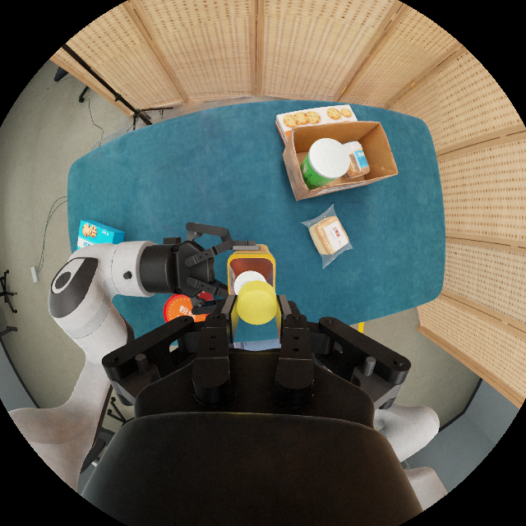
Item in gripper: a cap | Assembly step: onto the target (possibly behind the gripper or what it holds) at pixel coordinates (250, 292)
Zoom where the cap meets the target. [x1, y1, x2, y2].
[200, 250, 300, 350]
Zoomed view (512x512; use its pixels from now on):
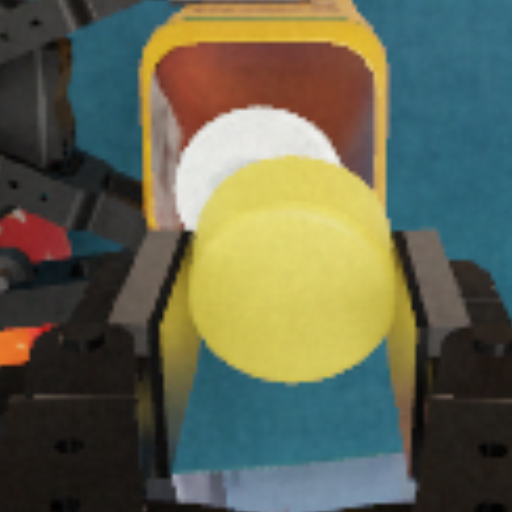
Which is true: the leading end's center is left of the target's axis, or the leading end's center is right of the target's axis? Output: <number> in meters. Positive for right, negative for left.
0.0061
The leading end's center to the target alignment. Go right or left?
left
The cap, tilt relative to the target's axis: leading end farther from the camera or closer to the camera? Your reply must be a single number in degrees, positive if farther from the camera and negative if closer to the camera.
-9
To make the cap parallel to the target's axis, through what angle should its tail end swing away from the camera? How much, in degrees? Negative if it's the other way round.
-9
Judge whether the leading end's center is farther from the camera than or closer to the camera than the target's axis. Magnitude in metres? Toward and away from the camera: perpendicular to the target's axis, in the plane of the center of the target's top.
closer, 0.0027 m
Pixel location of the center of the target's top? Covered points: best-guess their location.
(257, 218)
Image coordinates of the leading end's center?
(292, 244)
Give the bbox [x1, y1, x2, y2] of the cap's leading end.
[195, 155, 390, 325]
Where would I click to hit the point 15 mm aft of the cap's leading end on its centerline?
(292, 293)
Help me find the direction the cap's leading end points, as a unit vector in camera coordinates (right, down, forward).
[-0.03, -0.32, 0.95]
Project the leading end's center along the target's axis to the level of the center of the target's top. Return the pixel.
(292, 206)
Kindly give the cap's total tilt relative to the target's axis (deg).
9°
